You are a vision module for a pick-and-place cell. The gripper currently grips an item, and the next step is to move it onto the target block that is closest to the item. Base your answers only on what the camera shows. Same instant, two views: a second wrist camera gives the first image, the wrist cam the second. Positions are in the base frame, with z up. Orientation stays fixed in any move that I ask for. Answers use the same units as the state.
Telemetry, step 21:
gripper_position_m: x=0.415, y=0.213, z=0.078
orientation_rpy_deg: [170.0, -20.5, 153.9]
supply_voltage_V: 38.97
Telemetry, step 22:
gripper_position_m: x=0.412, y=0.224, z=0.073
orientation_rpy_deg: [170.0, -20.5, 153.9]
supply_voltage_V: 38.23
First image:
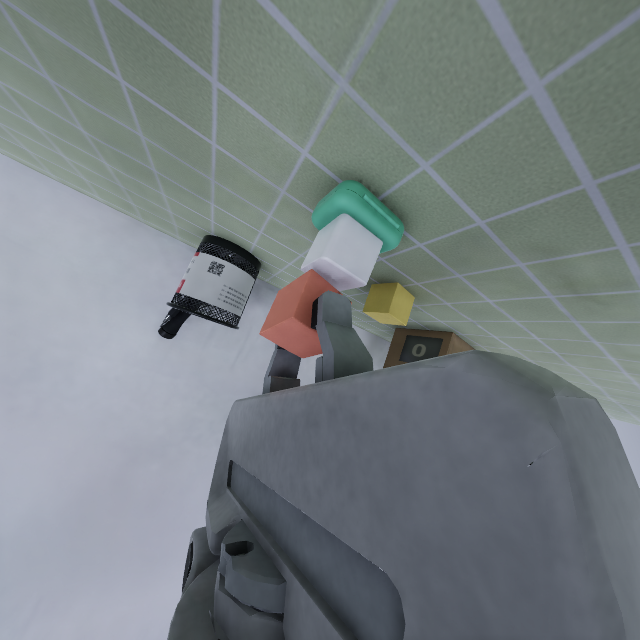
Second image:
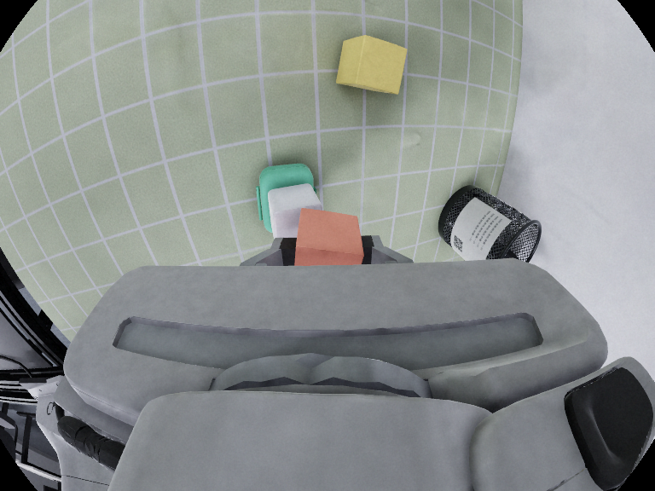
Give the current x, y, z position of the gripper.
x=0.412, y=0.224, z=0.073

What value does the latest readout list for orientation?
[170.0, -20.5, 153.9]

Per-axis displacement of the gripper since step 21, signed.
x=-0.003, y=0.011, z=-0.005
